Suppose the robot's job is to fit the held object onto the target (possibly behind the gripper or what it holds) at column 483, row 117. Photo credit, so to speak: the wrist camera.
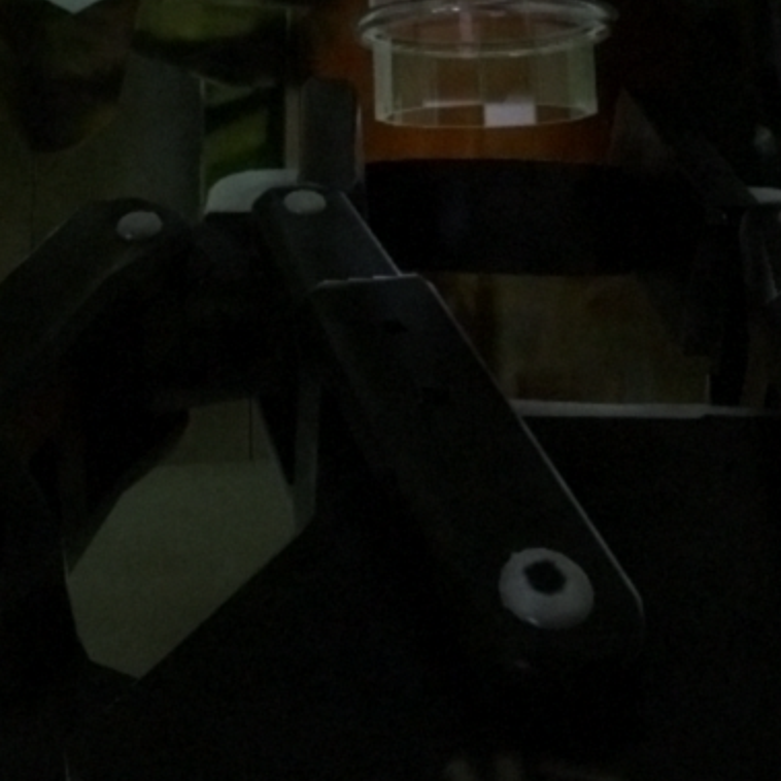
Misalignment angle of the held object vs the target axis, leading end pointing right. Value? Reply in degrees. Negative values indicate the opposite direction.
0.6

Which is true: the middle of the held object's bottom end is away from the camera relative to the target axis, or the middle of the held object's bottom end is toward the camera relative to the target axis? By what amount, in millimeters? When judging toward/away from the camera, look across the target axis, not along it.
Hard to tell from this view: probably between 11.0 mm toward and 1.0 mm away. I'd look again from closer, or from another side.

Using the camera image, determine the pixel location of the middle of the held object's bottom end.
[487, 165]

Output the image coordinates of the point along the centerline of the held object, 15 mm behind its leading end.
[489, 270]

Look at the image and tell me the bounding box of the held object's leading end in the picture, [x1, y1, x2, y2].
[356, 157, 624, 173]

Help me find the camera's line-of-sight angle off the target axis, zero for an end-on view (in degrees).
83.3 degrees

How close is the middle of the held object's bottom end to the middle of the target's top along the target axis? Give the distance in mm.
7.9 mm

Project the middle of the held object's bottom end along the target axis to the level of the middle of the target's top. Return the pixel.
[486, 112]
